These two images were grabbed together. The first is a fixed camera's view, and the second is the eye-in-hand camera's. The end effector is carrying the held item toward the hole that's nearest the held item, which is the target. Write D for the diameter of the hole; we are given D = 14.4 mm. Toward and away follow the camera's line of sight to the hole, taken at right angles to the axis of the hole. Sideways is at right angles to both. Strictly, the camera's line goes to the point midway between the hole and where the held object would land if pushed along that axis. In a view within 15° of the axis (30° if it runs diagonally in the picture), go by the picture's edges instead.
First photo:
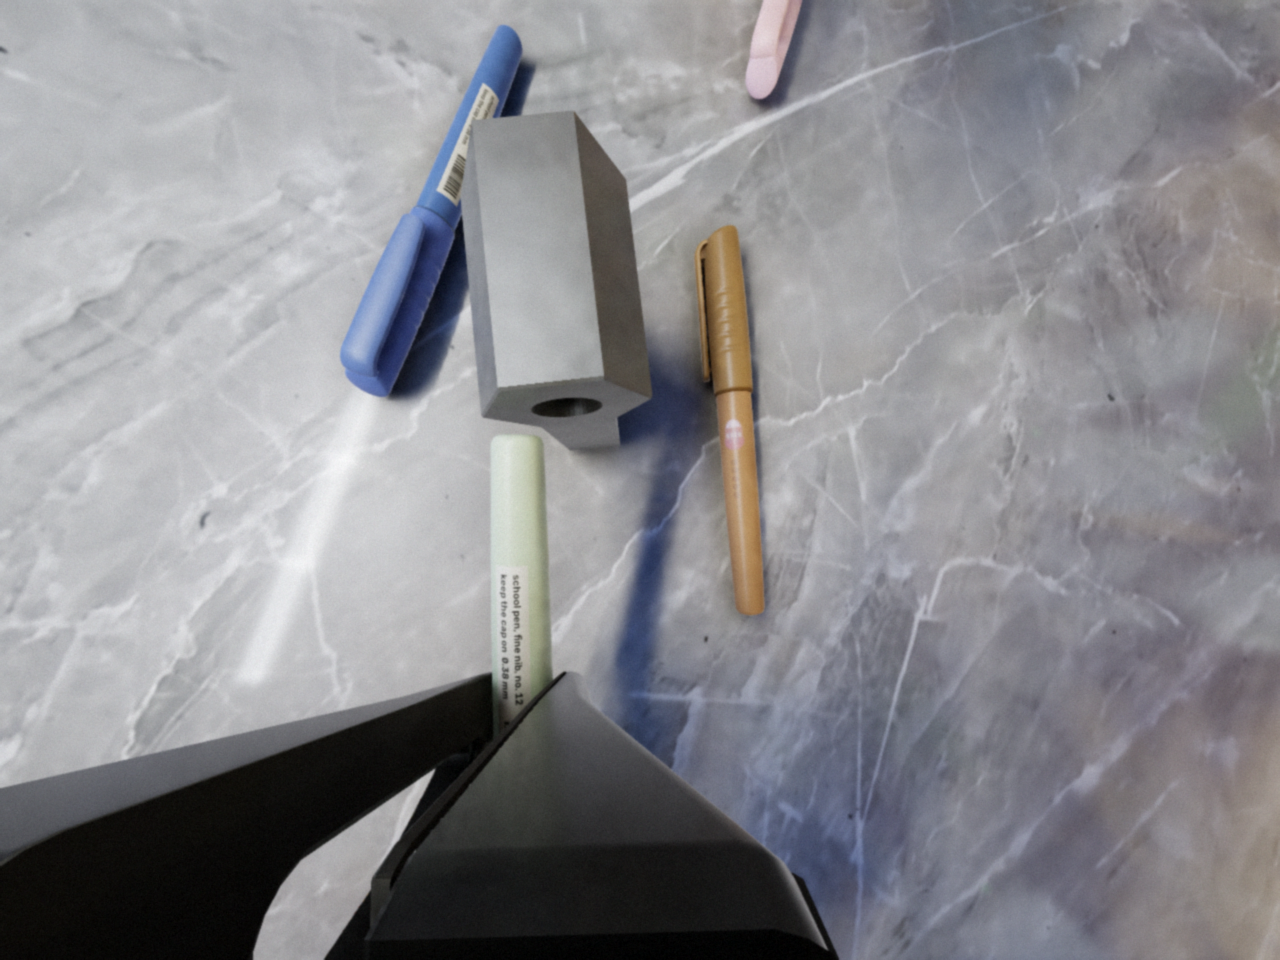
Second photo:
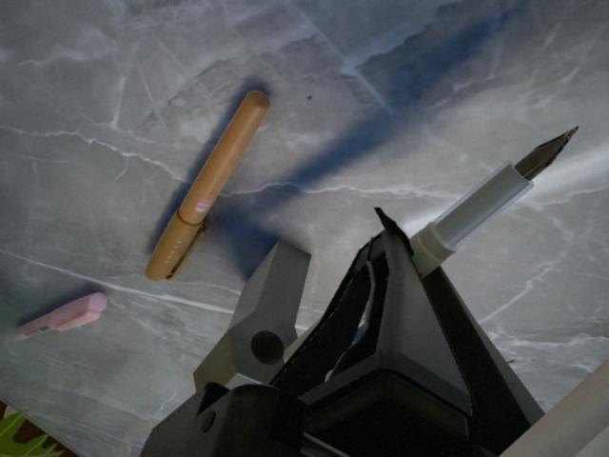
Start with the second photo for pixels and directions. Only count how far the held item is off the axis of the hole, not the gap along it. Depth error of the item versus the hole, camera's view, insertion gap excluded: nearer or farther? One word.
farther
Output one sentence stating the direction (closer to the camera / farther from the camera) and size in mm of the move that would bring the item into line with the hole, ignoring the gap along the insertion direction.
Move it 1.0 mm closer to the camera.
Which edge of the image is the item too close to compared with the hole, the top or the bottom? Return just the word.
bottom
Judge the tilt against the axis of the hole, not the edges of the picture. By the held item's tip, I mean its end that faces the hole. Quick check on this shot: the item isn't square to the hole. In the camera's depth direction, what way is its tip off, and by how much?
Toward the camera, 11°
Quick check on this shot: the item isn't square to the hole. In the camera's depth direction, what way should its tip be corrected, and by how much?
Away from the camera, 11°
